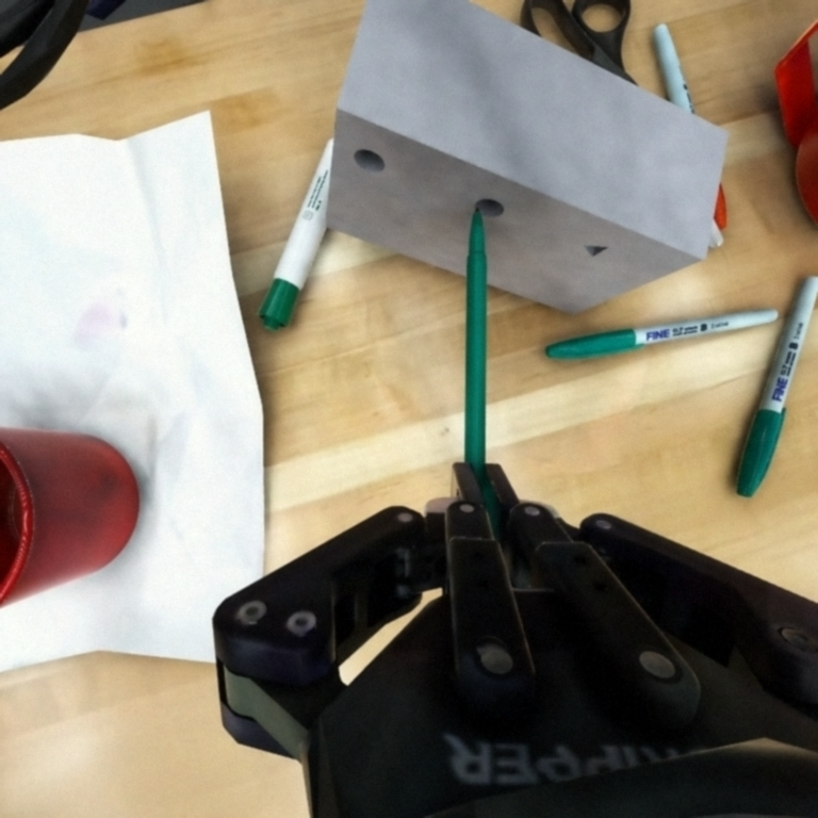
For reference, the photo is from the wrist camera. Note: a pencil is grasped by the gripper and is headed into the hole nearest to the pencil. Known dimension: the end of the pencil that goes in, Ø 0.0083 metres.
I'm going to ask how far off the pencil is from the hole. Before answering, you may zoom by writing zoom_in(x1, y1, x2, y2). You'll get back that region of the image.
zoom_in(420, 180, 530, 290)
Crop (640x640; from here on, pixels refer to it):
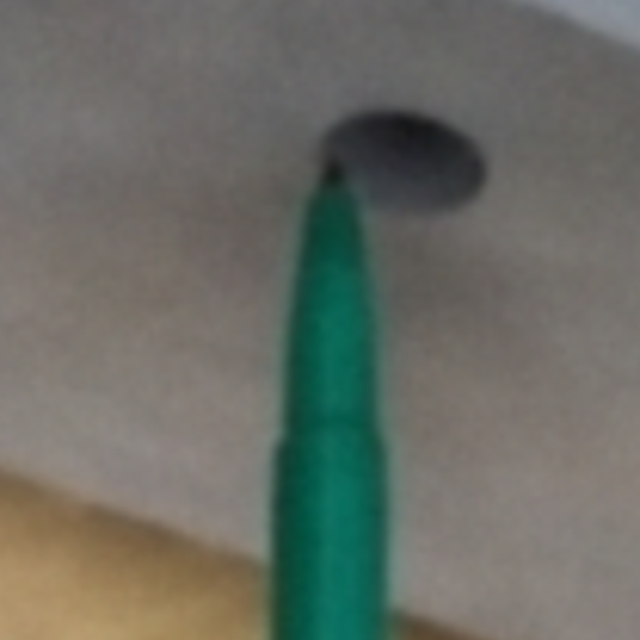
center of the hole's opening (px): [401, 165]
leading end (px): [332, 158]
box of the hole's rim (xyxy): [317, 111, 486, 216]
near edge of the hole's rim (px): [414, 113]
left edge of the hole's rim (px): [317, 147]
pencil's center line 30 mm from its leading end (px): [329, 567]
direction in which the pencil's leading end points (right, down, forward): [0.02, -1.00, 0.08]
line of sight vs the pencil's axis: 60 degrees
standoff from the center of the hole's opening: 0 mm
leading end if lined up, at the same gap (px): [400, 167]
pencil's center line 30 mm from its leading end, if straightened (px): [239, 552]
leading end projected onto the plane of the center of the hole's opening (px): [333, 156]

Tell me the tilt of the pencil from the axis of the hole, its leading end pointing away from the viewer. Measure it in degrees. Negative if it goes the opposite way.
-2

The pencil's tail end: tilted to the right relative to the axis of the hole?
yes

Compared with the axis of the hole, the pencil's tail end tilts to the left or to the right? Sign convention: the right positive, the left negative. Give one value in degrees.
+12

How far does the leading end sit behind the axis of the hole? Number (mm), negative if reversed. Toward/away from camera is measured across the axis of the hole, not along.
+1

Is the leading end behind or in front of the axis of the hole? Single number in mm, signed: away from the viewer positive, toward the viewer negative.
+1
